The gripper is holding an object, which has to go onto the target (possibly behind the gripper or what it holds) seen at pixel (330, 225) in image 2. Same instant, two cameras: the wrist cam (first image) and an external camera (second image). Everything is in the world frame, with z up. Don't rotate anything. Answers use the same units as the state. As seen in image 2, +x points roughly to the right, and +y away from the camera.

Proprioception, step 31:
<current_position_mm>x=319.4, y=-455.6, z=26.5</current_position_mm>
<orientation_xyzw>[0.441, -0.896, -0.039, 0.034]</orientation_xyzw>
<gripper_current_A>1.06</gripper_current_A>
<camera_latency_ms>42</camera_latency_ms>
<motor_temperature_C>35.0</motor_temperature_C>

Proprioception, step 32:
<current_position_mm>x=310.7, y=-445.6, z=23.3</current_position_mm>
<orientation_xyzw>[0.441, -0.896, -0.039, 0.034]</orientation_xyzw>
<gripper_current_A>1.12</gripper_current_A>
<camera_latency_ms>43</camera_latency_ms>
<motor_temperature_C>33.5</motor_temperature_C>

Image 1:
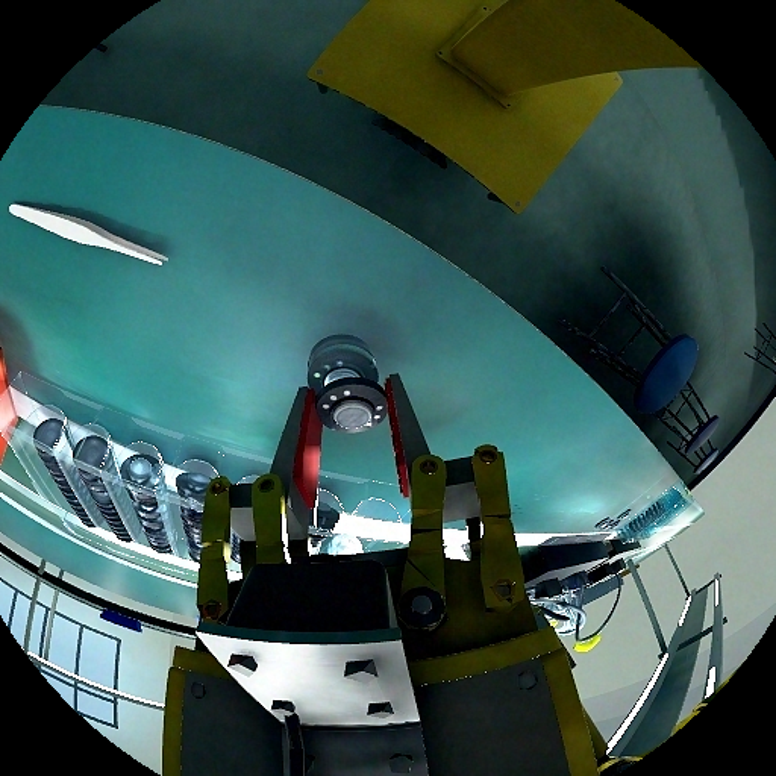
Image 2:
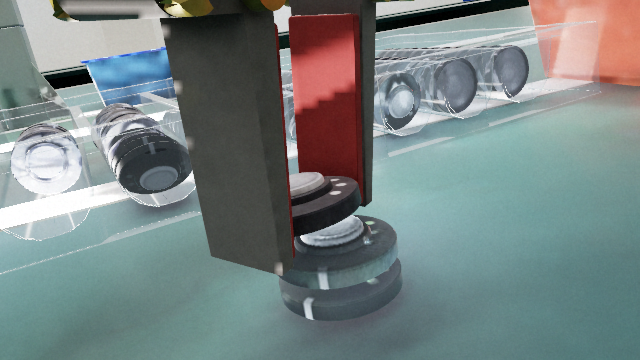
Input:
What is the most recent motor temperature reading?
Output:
33.5 C
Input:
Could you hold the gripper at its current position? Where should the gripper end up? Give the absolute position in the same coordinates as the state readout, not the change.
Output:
x=310.7, y=-445.6, z=23.3
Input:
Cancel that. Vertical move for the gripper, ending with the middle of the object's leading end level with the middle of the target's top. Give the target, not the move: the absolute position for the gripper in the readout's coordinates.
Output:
x=310.7, y=-445.6, z=19.1
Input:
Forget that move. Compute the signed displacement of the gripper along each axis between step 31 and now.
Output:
x=-8.7, y=10.0, z=-3.2
